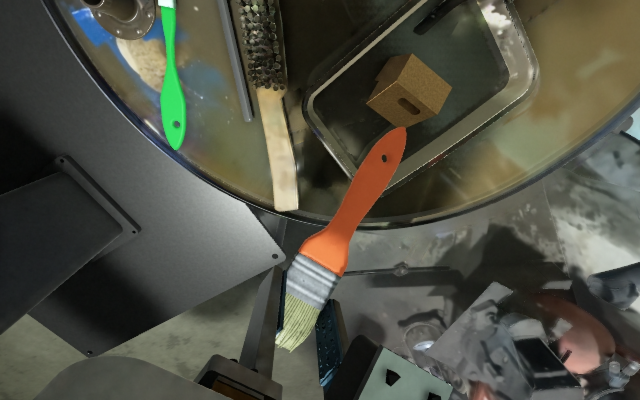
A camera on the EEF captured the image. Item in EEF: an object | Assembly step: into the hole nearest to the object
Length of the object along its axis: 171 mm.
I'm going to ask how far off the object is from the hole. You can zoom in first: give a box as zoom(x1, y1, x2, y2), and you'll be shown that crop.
zoom(330, 70, 470, 210)
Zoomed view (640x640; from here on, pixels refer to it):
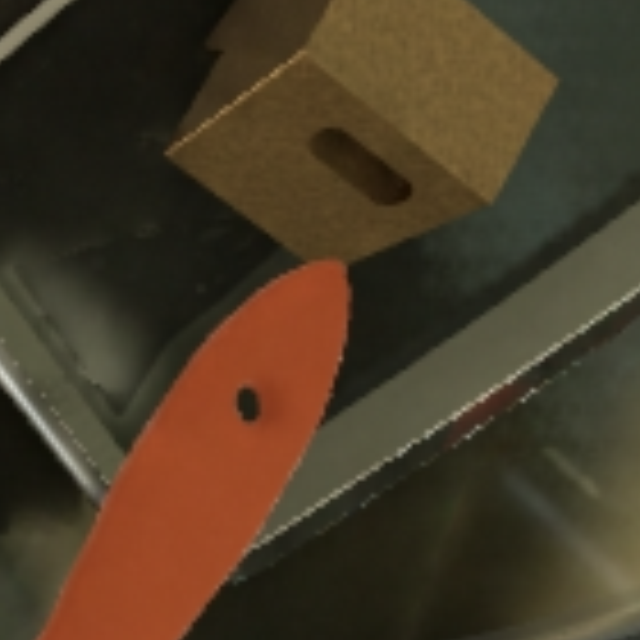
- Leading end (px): (332, 265)
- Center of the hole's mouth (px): (359, 168)
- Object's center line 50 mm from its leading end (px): (167, 535)
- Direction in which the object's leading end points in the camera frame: [0.53, -0.84, 0.10]
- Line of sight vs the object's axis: 64°
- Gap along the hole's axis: 0.015 m
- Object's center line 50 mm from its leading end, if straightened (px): (181, 539)
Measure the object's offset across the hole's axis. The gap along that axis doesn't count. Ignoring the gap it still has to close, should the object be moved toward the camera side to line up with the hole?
Yes
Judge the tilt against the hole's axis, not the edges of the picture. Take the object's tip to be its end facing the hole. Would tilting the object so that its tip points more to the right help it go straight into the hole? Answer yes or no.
no
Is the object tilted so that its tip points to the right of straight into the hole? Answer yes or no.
yes
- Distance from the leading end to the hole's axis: 0.004 m
